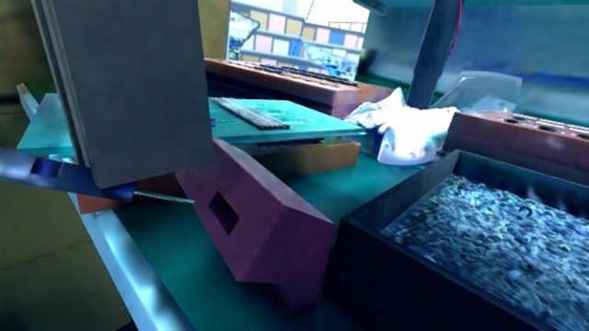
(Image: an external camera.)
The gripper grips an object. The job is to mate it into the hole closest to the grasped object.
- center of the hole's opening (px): (222, 211)
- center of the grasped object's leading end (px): (182, 200)
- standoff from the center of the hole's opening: 13.0 mm
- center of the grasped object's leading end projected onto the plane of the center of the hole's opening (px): (223, 212)
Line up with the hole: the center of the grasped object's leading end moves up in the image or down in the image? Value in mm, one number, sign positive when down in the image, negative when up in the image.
-0.2
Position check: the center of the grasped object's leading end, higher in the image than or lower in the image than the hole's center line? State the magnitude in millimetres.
lower, 0.2 mm
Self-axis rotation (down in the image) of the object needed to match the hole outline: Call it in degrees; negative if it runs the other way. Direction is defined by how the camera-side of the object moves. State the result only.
26.9
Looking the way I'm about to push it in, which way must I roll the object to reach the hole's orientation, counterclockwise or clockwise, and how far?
Clockwise, 26.9°.
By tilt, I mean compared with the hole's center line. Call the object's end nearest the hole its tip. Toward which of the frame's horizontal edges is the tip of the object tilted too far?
Toward the top edge
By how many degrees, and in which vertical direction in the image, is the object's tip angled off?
4.3° up
